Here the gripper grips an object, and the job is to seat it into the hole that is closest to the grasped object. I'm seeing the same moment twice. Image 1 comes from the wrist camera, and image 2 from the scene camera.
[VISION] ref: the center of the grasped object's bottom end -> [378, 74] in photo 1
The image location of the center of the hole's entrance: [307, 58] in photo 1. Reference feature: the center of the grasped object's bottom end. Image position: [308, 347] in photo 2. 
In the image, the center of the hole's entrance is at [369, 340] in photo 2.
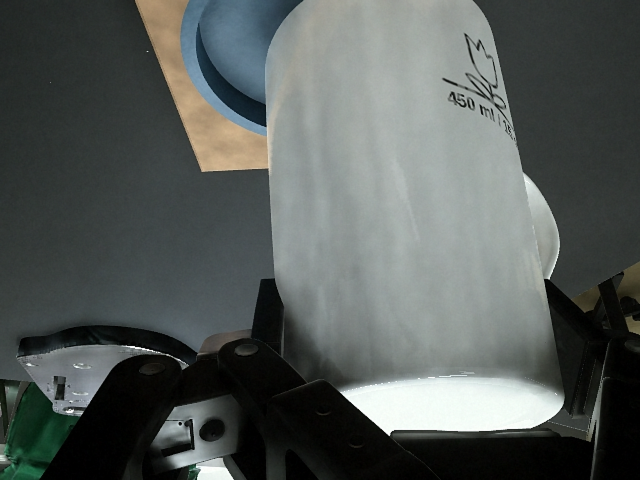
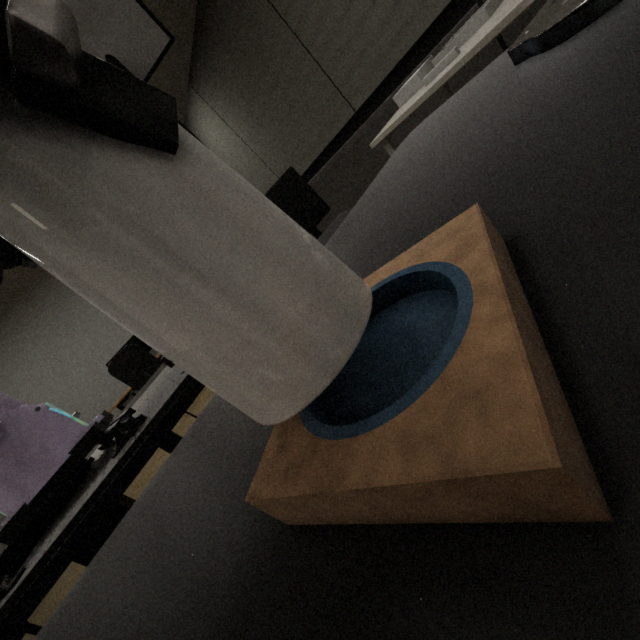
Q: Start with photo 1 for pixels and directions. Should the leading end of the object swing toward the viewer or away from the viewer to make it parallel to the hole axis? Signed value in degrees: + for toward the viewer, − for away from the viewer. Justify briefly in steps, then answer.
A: Leading end at [378, 74]
50 mm back along its center line: [391, 178]
If it were straight, that would be at [388, 180]
The difference has a component of 2.0 px toward the viewer
At about 1.86 px/mm, that's 2.0 / 1.86 = 1.1 mm
Its back end leans asin(1.1 / 50) = 1° that way, so its leading end points away from the viewer
So: 1

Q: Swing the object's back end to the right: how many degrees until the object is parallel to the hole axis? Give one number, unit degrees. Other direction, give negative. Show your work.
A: Leading end at [378, 74]
50 mm back along its center line: [391, 178]
If it were straight, that would be at [388, 180]
The difference has a component of 3.1 px to the right
At about 3.06 px/mm, that's 3.1 / 3.06 = 1.0 mm
Its back end leans asin(1.0 / 50) = 1° that way, so its leading end points to the left
So: -1

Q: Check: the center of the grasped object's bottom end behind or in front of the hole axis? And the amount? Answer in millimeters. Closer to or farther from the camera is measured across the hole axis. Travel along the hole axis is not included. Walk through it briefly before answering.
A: Photo 1: leading end at [378, 74], hole at [307, 58]
Photo 2: leading end at [308, 347], hole at [369, 340]
Let g be the gap along the axis, d the offset away from photo 1's camera, and s the offset to the right in photo 1
s ≈ 27.0 mm
In photo 1 it looks 5.5 mm out along the axis: 0.65 g + 0.76 d - 0.07 s = 5.5
In photo 2 it looks 19.4 mm out along the axis: 0.88 g + 0.38 d + 0.28 s = 19.4
Solving: g = 14.7 mm, d = -2.8 mm
So: In front, 2.8 mm

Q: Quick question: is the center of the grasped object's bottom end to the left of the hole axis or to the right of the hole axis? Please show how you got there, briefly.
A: Leading end at [378, 74], hole at [307, 58]
Gap along the axis ≈ 14.5 mm
Pushed straight in, it lands at [375, 48]
Its miss has a component of 68.9 px to the right
Scale that way ≈ 2.55 px/mm
Offset = 68.9 / 2.55 = 27.0 mm
So: Right
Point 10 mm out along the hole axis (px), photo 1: [307, 76]
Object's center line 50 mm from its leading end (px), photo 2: [226, 282]
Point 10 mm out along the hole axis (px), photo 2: [355, 326]
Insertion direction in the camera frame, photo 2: [0.71, 0.63, 0.33]
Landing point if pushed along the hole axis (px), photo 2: [329, 364]

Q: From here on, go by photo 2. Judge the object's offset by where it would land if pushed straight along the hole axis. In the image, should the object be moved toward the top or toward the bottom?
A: Top

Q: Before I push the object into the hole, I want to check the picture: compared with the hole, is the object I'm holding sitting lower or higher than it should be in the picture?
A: lower

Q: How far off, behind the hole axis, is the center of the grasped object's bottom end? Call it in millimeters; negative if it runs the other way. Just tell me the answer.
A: 15.9

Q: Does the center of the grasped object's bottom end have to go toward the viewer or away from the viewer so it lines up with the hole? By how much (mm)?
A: Toward, 15.9 mm
